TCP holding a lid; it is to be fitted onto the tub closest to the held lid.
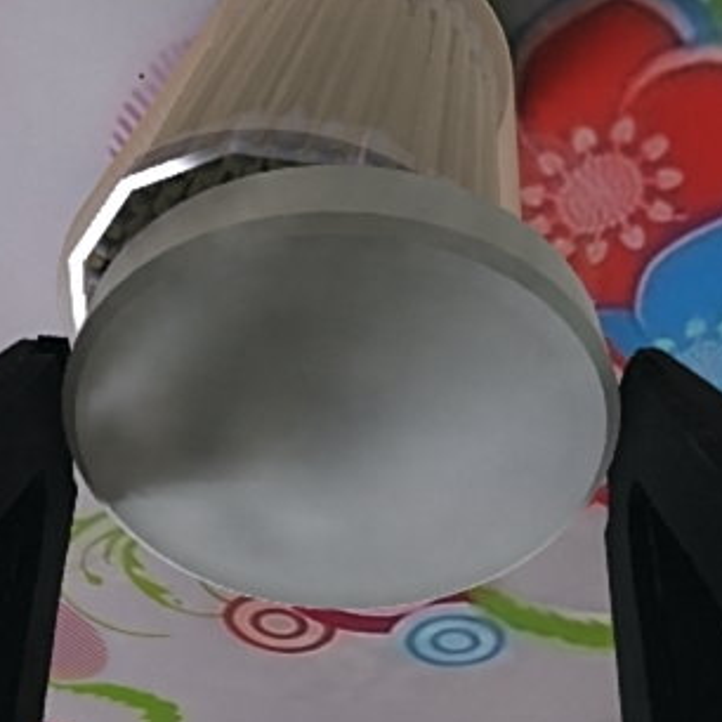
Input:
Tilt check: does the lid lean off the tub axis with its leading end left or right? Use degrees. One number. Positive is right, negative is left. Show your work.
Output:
Leading end at (343, 394)
10 mm back along its center line: (342, 463)
If it were straight, that would be at (330, 463)
The difference has a component of 11.7 px right
At about 10.46 px/mm, that's 11.7 / 10.46 = 1.1 mm
Its back end leans asin(1.1 / 10) = 6° that way, so its leading end points left
Final answer: -6

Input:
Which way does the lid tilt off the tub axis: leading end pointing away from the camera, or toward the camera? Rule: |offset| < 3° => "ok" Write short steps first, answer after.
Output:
Leading end at (343, 394)
10 mm back along its center line: (342, 463)
If it were straight, that would be at (330, 463)
The difference has a component of 2.1 px toward the camera
At about 6.94 px/mm, that's 2.1 / 6.94 = 0.3 mm
Its back end leans asin(0.3 / 10) = 2° that way, so its leading end points away from the camera
Final answer: ok
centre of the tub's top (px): (283, 343)
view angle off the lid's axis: 42°
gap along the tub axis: 6.9 mm
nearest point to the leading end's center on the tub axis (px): (271, 384)
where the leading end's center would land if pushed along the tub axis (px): (351, 353)
